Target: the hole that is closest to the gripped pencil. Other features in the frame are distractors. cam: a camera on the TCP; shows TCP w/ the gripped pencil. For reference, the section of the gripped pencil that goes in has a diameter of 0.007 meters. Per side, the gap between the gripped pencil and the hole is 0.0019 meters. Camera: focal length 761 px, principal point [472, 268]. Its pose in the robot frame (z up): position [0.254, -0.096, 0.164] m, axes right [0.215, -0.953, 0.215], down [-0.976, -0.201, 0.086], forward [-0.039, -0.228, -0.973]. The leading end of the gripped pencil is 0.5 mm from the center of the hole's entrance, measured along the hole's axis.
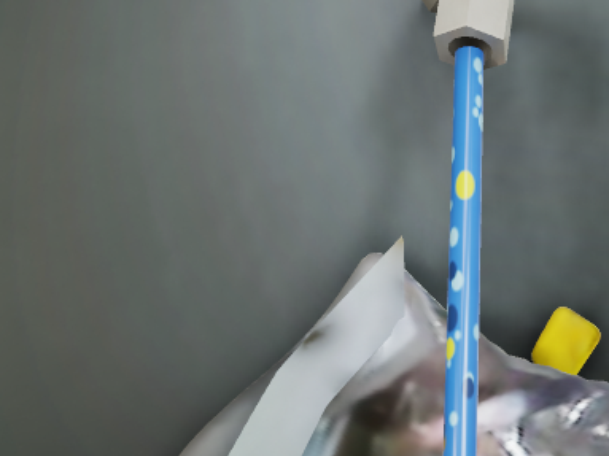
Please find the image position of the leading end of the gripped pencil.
[469, 53]
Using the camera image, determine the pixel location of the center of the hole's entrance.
[470, 50]
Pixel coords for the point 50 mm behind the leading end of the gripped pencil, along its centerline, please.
[464, 251]
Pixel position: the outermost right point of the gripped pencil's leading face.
[483, 54]
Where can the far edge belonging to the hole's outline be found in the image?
[468, 62]
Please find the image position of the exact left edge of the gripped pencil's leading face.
[454, 52]
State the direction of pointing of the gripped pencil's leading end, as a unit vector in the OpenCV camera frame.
[0.02, -0.96, 0.29]
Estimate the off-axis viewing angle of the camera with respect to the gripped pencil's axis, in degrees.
58 degrees
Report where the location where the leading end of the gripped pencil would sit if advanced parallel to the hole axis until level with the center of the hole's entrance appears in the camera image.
[469, 51]
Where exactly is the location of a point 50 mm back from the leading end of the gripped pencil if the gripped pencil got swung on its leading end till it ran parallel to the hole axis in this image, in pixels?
[440, 247]
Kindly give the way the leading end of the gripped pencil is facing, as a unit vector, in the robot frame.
[0.93, 0.11, -0.36]
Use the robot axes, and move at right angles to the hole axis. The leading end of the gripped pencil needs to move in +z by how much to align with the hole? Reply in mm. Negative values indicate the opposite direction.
+0.7
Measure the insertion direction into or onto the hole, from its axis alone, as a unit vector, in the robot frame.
[0.93, 0.00, -0.36]
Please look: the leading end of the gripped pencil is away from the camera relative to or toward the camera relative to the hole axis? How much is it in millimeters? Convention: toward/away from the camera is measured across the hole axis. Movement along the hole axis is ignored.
Away, 0.7 mm
